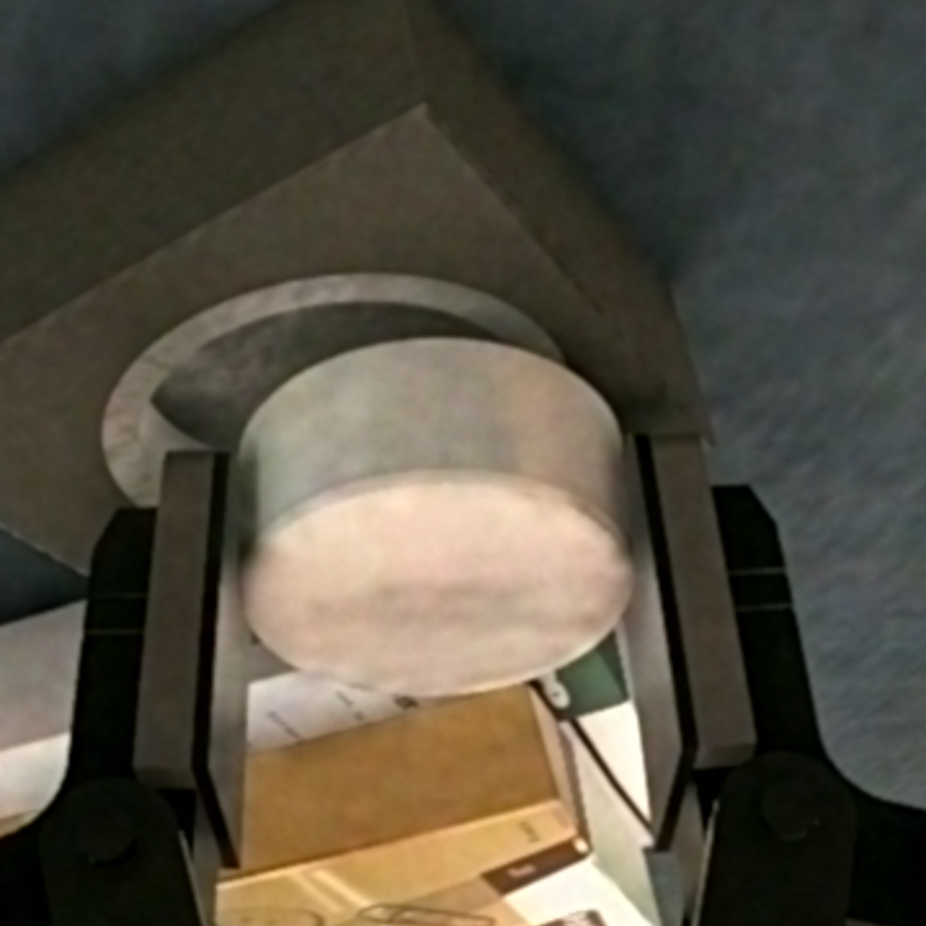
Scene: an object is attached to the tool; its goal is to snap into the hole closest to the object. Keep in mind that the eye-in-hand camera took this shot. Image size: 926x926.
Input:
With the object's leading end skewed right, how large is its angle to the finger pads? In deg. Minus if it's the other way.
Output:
-1

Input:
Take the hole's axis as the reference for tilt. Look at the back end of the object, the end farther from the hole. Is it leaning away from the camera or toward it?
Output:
Toward it

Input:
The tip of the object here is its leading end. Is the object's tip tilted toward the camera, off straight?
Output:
No.

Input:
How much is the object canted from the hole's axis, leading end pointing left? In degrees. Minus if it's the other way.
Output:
-6

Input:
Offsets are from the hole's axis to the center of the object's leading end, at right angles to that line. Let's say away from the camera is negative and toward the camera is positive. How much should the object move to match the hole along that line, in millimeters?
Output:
+4.9 mm

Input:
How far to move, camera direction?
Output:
4.9 mm toward the camera.
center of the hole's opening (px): (339, 431)
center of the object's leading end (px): (430, 466)
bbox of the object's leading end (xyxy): [237, 336, 621, 573]
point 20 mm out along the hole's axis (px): (362, 598)
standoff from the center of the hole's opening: 2.8 mm
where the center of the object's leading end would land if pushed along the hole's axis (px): (426, 444)
